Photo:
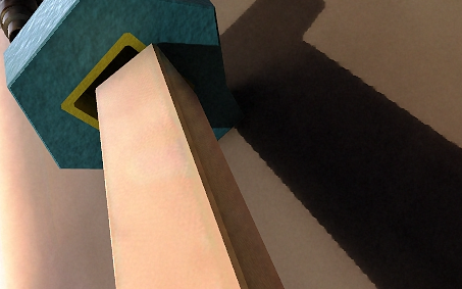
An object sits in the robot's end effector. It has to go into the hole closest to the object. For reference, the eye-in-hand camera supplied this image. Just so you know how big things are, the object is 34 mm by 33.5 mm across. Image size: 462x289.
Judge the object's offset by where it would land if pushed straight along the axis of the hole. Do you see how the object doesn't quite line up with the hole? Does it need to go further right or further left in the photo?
It needs to go further left.
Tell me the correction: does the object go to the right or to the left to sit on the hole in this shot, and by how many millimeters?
To the left, 7.9 millimeters
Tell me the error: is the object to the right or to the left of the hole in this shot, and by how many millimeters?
To the right, 7.9 millimeters
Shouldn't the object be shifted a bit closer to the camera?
No
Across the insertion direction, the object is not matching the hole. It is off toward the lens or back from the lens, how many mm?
Toward the lens, 1.3 mm.
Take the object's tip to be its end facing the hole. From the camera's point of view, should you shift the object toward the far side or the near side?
The far side
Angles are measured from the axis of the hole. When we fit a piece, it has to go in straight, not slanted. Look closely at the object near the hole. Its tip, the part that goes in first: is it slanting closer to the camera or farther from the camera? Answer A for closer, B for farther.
B
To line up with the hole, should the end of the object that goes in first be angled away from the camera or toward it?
toward
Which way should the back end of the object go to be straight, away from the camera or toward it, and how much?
Away from the camera, 9.5 degrees.
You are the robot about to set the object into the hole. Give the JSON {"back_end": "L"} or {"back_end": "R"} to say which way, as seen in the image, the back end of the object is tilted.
{"back_end": "L"}
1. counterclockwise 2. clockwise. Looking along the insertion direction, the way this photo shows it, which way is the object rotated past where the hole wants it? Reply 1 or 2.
2
